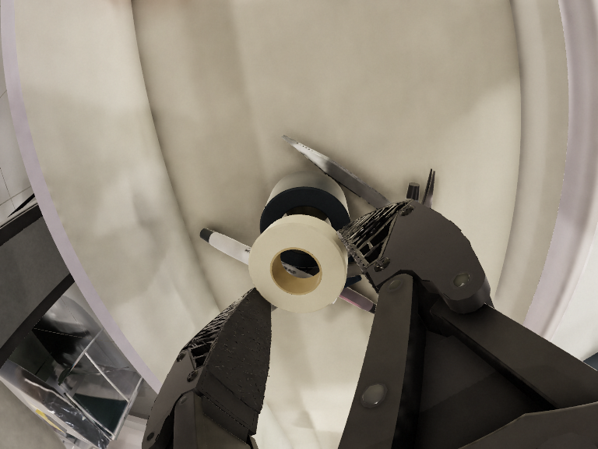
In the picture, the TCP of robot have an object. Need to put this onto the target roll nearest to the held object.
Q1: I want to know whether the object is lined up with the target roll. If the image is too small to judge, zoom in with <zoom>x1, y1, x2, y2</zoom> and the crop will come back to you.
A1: <zoom>220, 140, 390, 310</zoom>
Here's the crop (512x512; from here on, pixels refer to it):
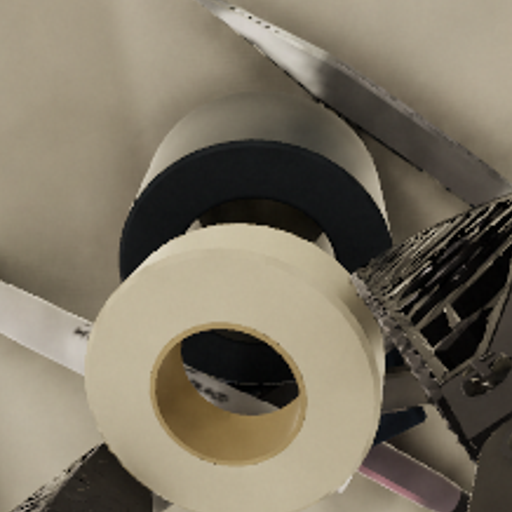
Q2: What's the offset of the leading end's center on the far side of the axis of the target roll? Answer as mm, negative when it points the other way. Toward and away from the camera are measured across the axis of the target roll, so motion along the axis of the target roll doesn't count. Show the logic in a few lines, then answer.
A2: Leading end at [245, 356], target roll at [255, 274]
Gap along the axis ≈ 23.5 mm
Pushed straight on, it lands at [253, 289]
Its miss has a component of 15.7 px to the far side
Scale that way ≈ 4.51 px/mm
Offset = 15.7 / 4.51 = 3.5 mm
Answer: 3.5
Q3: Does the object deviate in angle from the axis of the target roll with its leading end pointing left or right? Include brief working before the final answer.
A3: Leading end at [245, 356]
10 mm back along its center line: [234, 380]
If it were straight, that would be at [241, 390]
The difference has a component of 8.5 px left
At about 6.2 px/mm, that's 8.5 / 6.2 = 1.4 mm
Its tail end leans asin(1.4 / 10) = 8° that way, so its leading end points right
Answer: right
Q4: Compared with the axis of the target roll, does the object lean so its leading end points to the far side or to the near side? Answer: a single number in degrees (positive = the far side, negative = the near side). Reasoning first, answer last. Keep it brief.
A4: If it were straight, the object would be seen about 34° from end-on
It's seen about 26° from end-on
Its tail end leans 34 - 26 = 8° to the near side, so its leading end points to the far side
Answer: 8
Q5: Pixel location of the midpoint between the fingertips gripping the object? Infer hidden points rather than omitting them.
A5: [245, 374]
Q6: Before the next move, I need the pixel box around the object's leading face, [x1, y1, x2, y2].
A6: [114, 221, 384, 474]
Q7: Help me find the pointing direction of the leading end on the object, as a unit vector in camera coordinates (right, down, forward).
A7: [0.19, -0.28, 0.94]
